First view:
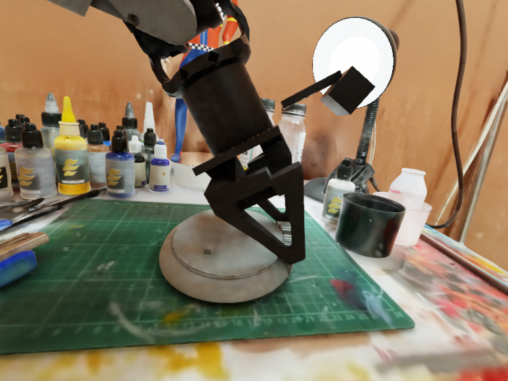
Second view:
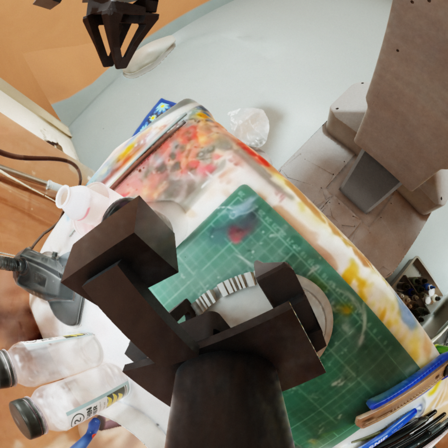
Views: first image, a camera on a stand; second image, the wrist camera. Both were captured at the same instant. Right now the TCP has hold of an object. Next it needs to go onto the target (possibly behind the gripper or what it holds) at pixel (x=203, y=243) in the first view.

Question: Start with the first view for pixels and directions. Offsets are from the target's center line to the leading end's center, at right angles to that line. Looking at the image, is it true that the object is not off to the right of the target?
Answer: No

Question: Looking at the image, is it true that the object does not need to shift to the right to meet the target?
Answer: Yes

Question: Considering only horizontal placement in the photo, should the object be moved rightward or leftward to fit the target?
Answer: It should be moved leftward.

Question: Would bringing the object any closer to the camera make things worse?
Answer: Yes

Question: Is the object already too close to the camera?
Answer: Yes
